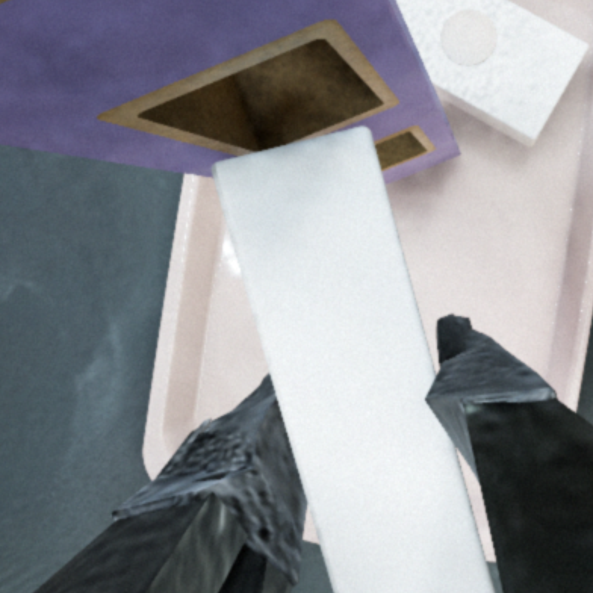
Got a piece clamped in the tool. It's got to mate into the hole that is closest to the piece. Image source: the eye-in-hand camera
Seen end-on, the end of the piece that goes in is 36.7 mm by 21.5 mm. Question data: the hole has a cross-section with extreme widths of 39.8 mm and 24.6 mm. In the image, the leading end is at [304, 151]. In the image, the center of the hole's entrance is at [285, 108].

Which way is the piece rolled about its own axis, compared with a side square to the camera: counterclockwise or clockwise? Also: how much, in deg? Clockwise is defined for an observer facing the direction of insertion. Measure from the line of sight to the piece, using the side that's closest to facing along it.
Counterclockwise, 5°
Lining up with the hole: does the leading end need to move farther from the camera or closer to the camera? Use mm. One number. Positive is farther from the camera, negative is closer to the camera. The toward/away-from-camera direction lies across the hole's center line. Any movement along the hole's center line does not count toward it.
-6.9
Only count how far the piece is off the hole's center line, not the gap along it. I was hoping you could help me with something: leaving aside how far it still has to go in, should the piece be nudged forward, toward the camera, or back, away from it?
forward
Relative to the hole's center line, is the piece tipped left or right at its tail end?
Left
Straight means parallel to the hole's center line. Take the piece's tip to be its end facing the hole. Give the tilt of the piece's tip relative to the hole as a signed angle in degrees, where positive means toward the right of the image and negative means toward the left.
+5°
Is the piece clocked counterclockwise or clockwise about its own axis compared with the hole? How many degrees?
Clockwise, 10°
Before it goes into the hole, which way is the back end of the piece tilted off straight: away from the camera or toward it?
The back end is tilted 8° away from the camera.
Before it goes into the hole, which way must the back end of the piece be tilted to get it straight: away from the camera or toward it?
The back end must be tilted 8° toward the camera.
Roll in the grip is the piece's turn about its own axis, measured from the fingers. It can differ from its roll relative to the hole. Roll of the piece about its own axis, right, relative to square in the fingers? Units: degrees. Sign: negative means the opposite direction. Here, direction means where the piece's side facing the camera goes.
9
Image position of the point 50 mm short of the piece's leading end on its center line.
[385, 440]
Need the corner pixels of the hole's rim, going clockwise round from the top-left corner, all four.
[132, 115], [322, 36], [385, 104], [262, 154]
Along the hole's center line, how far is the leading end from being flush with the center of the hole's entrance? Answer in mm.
5.5 mm
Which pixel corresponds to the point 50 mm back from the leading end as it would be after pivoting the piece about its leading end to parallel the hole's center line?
[416, 443]
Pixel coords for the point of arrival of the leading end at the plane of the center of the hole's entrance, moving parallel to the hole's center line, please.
[292, 120]
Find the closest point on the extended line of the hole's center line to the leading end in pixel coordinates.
[298, 142]
